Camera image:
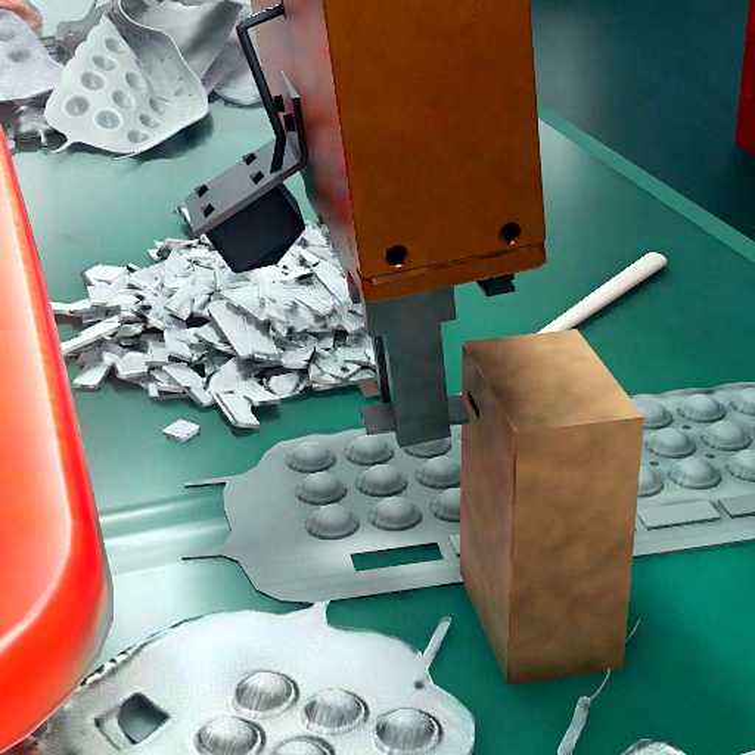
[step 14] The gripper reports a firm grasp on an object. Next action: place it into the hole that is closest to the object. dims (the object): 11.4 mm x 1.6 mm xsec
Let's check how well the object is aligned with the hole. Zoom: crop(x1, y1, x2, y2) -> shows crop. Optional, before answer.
crop(340, 320, 520, 500)
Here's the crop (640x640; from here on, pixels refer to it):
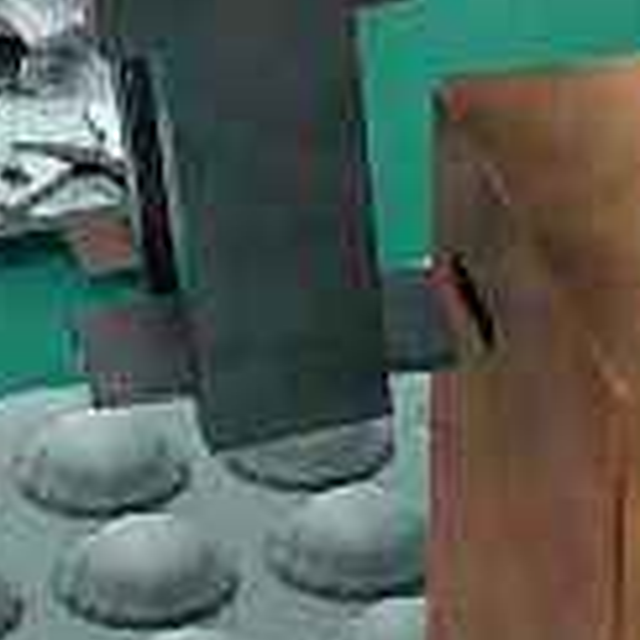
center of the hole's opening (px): [473, 301]
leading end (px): [444, 316]
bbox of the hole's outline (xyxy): [452, 246, 494, 357]
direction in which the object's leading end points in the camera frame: [0.98, -0.11, 0.18]
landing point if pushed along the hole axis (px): [473, 312]
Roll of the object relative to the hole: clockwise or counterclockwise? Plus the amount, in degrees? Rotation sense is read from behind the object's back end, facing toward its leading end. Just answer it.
clockwise, 16 deg
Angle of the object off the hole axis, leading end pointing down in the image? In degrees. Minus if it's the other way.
0
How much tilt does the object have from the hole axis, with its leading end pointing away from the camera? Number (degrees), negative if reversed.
+1
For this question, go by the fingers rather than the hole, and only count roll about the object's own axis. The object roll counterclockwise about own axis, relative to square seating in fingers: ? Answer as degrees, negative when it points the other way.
-17
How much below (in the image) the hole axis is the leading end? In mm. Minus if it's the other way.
+1
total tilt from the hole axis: 1 deg
